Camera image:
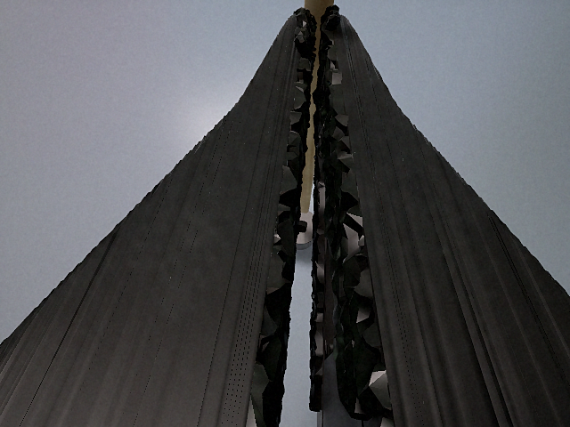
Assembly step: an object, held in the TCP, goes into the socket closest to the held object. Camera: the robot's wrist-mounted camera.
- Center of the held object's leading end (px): (303,207)
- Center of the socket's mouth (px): (301,226)
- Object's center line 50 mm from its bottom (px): (304,185)
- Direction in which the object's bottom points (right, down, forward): [0.03, 0.19, 0.98]
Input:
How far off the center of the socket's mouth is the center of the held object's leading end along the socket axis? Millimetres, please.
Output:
Can't tell exactly when looking along the axis: roughly 11 to 41 mm. A look from the side would settle it.
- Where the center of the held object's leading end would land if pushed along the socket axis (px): (301,217)
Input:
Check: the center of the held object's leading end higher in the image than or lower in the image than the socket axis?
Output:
Higher
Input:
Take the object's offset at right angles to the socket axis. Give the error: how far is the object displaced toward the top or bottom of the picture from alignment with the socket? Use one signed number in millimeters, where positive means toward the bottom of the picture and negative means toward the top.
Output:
-5.8 mm
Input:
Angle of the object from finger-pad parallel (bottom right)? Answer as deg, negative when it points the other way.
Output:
1.0
